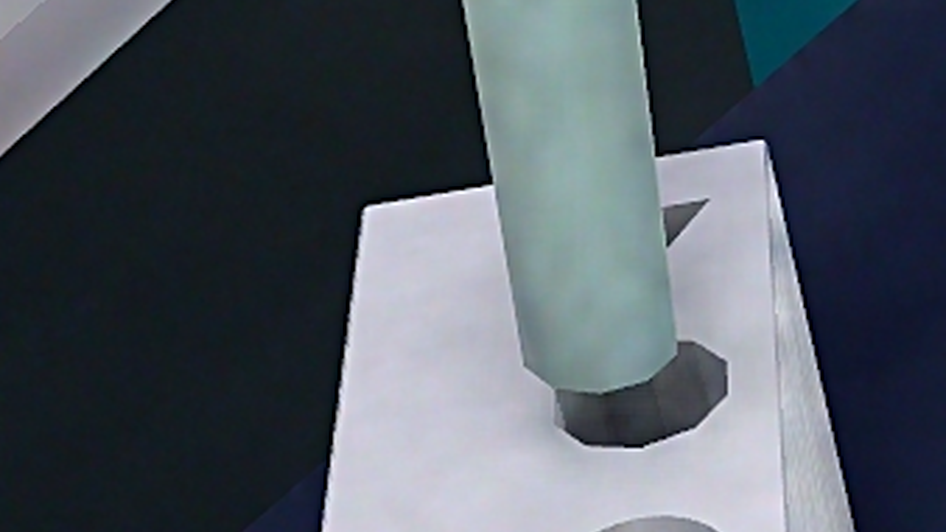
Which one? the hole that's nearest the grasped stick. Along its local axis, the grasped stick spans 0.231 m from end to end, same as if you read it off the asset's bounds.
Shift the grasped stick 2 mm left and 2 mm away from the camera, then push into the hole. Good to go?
Not yet. That move goes the wrong way. Tilt the grasped stick's top 6° left, pivoting on its leading end. Move the grasped stick 2 mm right and 2 mm away from the camera. Then push it straight in.
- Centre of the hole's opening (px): [640, 392]
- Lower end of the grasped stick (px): [600, 345]
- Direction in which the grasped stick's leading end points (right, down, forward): [0.02, 0.76, 0.65]
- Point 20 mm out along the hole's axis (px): [585, 193]
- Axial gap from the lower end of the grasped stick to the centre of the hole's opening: 7 mm
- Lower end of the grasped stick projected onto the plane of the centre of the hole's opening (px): [618, 410]
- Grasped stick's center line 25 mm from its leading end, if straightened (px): [526, 83]
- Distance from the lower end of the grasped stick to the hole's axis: 3 mm
